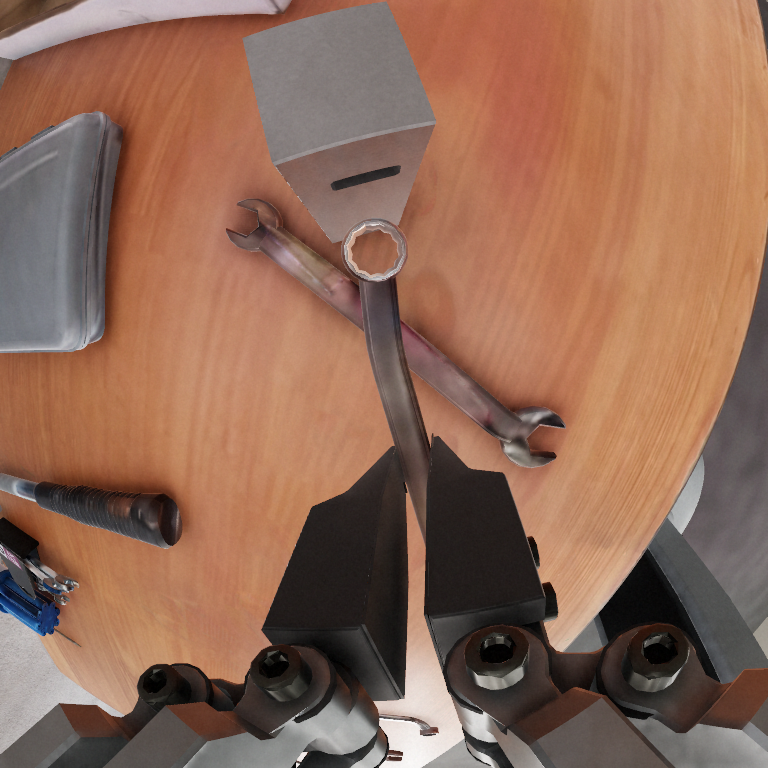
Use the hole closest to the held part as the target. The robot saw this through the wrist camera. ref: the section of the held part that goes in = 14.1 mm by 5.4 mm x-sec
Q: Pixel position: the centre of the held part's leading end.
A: (365, 220)

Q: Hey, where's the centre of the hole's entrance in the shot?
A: (365, 177)

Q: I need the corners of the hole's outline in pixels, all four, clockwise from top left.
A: (329, 182), (401, 164), (399, 174), (333, 191)

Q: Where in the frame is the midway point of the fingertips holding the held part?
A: (415, 442)

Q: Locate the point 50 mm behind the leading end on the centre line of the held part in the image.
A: (424, 435)

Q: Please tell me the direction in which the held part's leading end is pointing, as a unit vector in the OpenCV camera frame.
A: [-0.27, -0.94, -0.23]

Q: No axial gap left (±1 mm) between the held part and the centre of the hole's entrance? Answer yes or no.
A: No

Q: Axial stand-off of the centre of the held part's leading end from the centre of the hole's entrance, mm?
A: 10.9 mm

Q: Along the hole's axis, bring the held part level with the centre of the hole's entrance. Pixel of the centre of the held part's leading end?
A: (352, 175)

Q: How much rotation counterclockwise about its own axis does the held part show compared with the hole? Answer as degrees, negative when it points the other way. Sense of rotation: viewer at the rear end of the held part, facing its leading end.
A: 0

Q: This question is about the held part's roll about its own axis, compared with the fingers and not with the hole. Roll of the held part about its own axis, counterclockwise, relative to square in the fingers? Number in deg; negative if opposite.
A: -7

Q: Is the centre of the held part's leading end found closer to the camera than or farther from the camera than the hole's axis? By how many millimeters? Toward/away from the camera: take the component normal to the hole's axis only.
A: Closer, 4.5 mm

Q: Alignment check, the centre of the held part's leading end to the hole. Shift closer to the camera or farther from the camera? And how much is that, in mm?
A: Farther, 4.5 mm
